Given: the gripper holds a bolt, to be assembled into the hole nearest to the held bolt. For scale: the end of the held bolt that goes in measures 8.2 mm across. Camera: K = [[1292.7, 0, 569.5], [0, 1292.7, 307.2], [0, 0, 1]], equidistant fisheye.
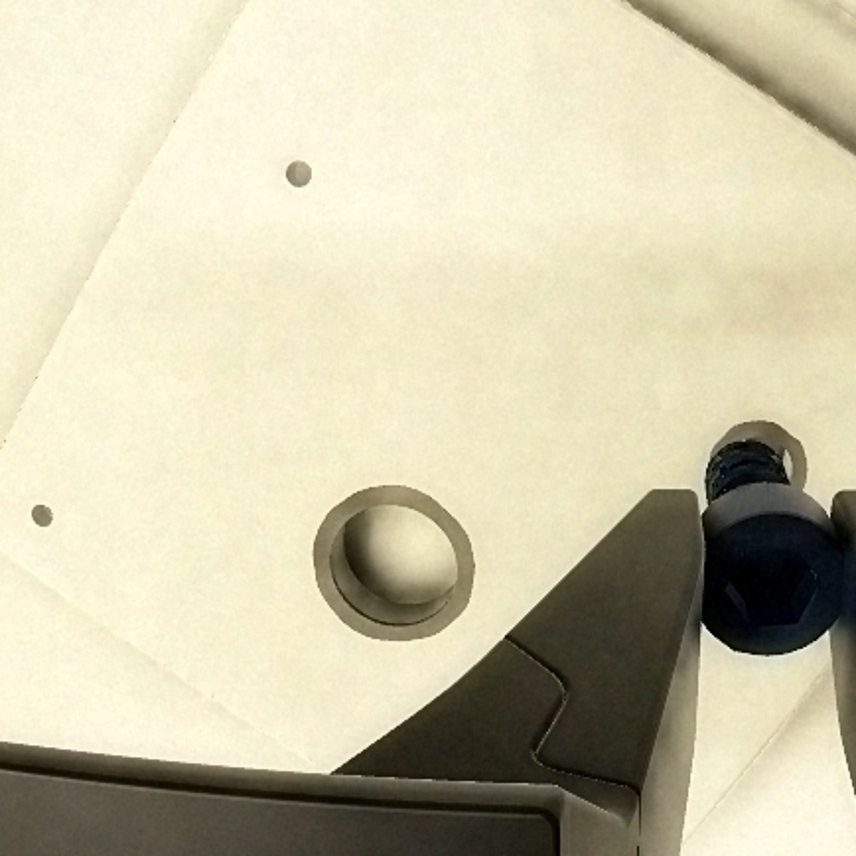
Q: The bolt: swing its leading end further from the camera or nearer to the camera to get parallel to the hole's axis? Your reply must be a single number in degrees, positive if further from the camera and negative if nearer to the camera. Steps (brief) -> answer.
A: Leading end at [744, 477]
20 mm back along its center line: [762, 549]
If it were straight, that would be at [760, 543]
The difference has a component of 6.7 px further from the camera
At about 10.86 px/mm, that's 6.7 / 10.86 = 0.6 mm
Its back end leans asin(0.6 / 20) = 2° that way, so its leading end points nearer to the camera
Answer: 2
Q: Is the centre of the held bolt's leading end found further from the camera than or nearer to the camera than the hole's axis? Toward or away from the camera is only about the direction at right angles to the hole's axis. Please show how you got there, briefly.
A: Leading end at [744, 477], hole at [757, 470]
Gap along the axis ≈ 32.2 mm
Pushed straight in, it lands at [726, 403]
Its miss has a component of 72.5 px nearer to the camera
Scale that way ≈ 7.66 px/mm
Offset = 72.5 / 7.66 = 9.5 mm
Answer: Nearer
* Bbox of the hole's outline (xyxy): [723, 437, 792, 503]
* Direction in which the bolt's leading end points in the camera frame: [0.05, -0.19, 0.98]
